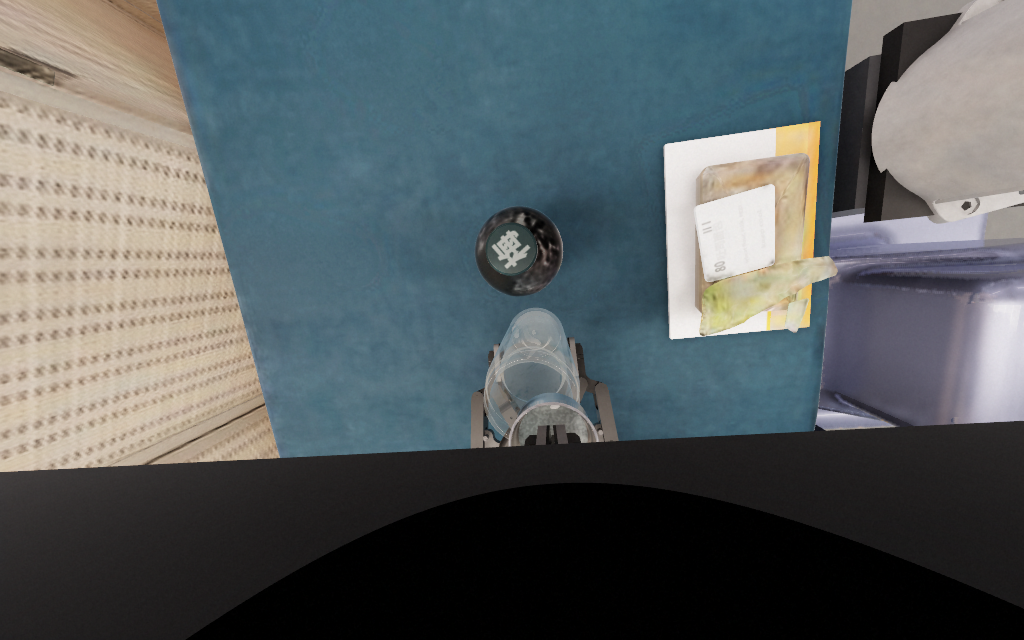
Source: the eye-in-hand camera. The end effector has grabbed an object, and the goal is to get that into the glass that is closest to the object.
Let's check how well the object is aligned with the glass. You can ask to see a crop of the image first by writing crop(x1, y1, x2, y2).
crop(440, 320, 630, 510)
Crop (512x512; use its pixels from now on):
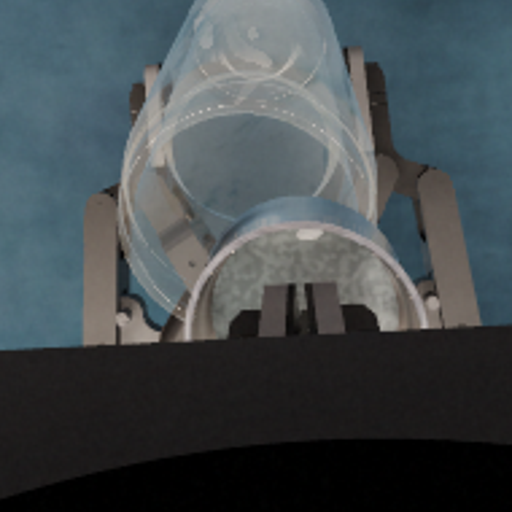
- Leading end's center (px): [302, 293]
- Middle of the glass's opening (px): [244, 223]
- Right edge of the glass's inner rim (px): [361, 227]
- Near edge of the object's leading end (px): [303, 195]
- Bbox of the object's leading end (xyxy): [202, 195, 406, 390]
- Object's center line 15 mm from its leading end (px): [304, 324]
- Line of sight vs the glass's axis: 27°
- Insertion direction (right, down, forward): [0.10, -0.19, 0.98]
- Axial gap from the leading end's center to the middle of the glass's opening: 3.0 mm
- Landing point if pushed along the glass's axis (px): [302, 287]
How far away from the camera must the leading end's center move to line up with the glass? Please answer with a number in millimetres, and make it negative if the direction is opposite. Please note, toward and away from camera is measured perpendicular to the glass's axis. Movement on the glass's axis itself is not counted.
-15.8
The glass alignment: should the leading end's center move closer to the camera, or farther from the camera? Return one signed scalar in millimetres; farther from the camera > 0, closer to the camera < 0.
-15.8
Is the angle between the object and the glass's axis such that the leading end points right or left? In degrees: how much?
Right, 1°
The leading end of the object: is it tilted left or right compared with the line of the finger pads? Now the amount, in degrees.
0°
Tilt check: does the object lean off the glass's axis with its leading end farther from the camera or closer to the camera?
Farther
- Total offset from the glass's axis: 20.9 mm
